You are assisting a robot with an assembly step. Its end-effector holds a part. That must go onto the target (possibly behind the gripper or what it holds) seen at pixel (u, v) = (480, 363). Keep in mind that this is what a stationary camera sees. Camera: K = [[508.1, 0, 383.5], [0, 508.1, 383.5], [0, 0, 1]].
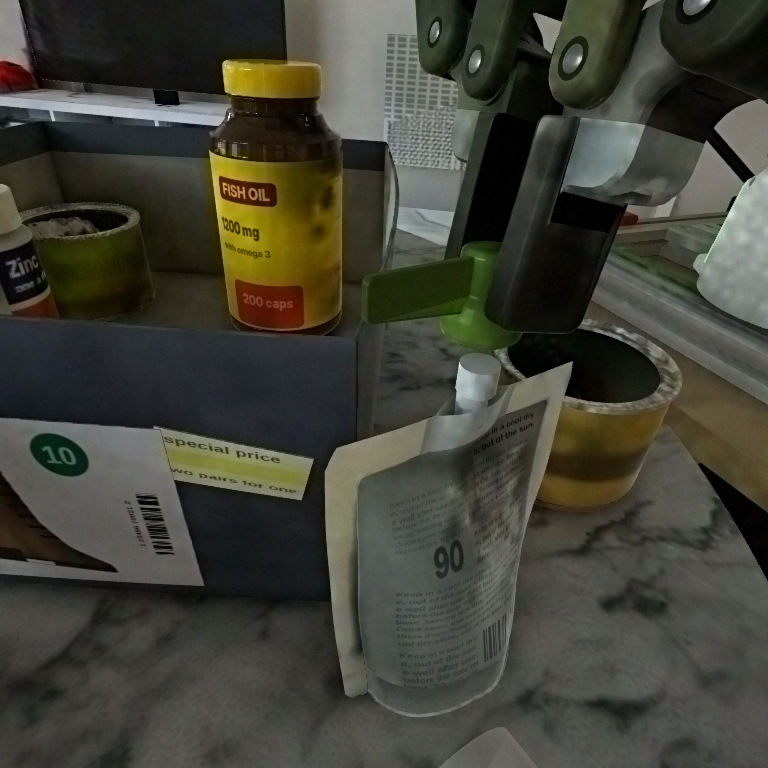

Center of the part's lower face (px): (479, 338)
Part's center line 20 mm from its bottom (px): (493, 249)
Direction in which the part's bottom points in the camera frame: [-0.05, 0.87, 0.49]
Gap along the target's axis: 7.4 mm
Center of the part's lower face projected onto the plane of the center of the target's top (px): (474, 366)
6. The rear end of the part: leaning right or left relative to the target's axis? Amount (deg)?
Left, 1°
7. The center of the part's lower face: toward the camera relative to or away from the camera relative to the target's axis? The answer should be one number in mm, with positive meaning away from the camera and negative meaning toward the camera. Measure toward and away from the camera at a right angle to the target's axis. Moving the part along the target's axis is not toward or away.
-1.8
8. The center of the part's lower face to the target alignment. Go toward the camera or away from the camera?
Away
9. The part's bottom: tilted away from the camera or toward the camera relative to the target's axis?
Toward
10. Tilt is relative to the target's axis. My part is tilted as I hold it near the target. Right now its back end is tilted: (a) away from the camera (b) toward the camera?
a
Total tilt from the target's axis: 5°
